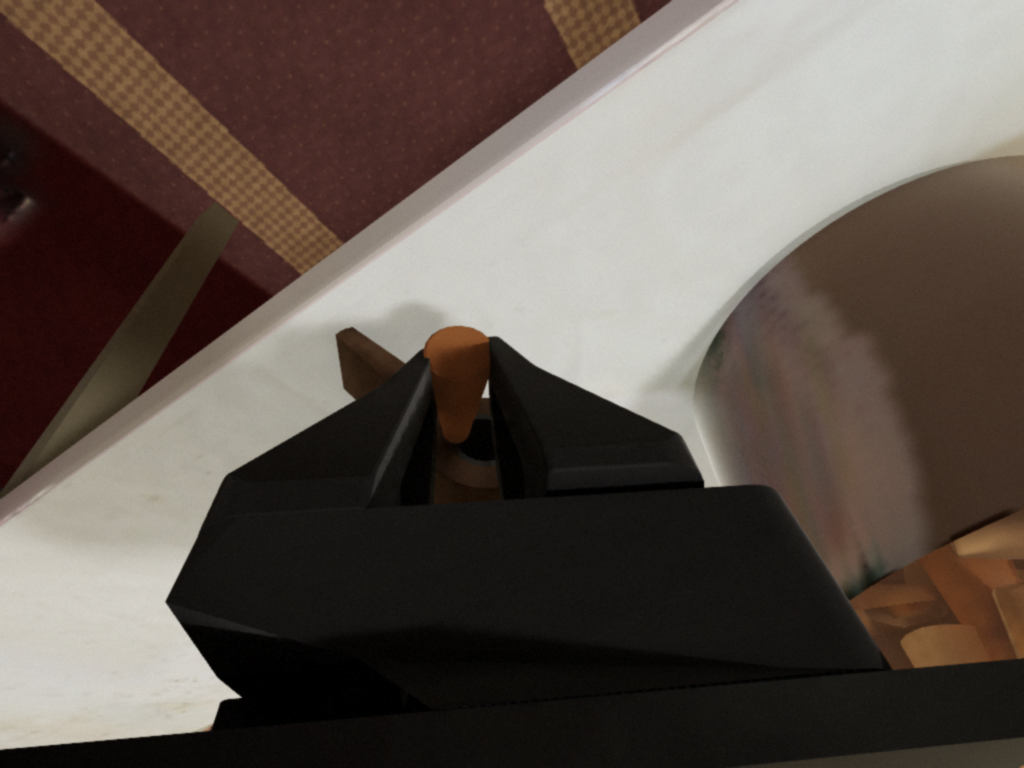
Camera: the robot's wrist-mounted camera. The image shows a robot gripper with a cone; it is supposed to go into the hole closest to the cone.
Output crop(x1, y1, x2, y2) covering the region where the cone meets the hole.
crop(350, 300, 550, 500)
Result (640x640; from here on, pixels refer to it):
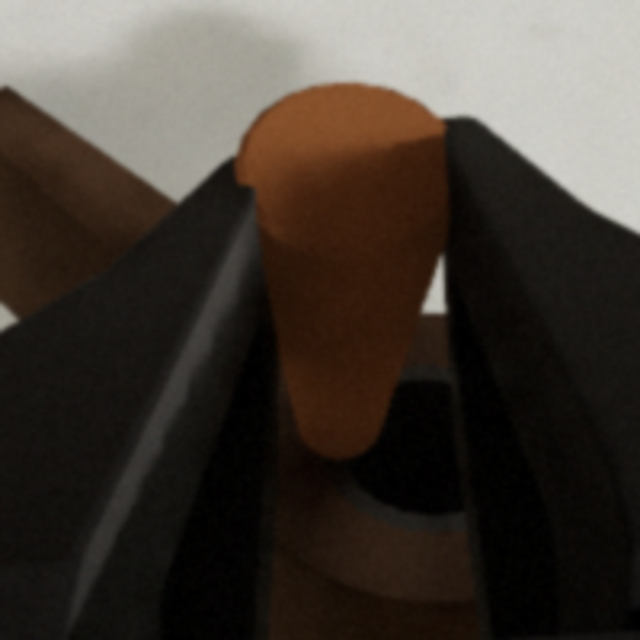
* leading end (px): (339, 429)
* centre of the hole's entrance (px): (430, 445)
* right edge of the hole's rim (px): (519, 451)
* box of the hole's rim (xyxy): [341, 380, 517, 514]
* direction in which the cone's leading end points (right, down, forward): [-0.11, 0.58, 0.81]
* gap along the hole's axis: 0.13 cm
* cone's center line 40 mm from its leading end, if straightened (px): (358, 91)
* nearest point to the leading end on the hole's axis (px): (431, 435)
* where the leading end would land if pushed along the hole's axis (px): (338, 439)

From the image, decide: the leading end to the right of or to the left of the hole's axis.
left

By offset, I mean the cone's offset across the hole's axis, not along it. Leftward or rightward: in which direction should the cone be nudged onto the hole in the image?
Rightward

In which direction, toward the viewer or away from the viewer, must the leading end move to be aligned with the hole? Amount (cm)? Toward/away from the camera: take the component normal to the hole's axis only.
away, 0.01 cm

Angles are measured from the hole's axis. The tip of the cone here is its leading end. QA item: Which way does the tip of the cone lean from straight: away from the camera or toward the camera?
The tip leans 11° away from the camera.

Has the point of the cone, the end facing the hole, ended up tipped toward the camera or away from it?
Away from it
